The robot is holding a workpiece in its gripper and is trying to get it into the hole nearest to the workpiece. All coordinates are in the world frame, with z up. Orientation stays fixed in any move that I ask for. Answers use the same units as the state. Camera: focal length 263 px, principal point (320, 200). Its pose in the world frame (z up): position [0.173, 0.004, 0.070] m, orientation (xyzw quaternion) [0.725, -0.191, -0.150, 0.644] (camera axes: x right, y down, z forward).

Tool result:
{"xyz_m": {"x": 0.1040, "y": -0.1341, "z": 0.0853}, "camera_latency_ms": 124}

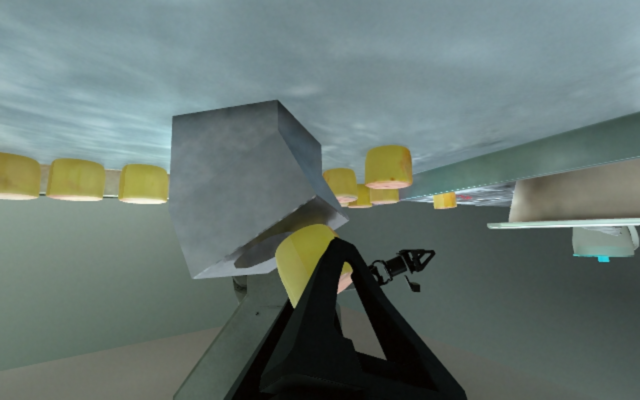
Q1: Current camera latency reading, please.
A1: 124 ms
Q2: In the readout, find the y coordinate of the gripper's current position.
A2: -0.1341
